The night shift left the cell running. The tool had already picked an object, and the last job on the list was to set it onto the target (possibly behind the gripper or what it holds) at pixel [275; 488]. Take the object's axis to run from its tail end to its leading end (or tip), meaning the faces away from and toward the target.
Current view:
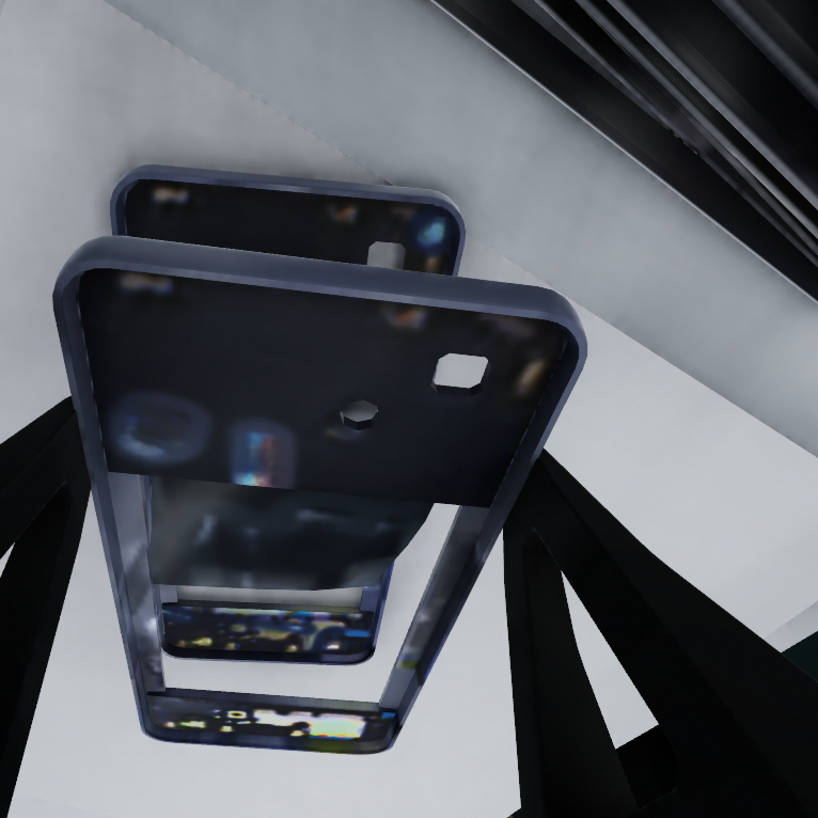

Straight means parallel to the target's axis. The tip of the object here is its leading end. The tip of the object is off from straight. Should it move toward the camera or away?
away
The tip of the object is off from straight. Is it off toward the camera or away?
toward
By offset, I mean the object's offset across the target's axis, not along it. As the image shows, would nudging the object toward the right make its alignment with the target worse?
Yes
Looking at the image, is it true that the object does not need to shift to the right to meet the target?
Yes
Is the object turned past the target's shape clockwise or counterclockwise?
clockwise
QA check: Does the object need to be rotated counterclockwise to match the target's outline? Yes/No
Yes
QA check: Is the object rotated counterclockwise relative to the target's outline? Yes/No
No
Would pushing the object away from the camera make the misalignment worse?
No
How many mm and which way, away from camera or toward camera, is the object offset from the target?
5 mm toward the camera.
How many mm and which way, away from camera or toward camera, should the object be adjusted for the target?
5 mm away from the camera.
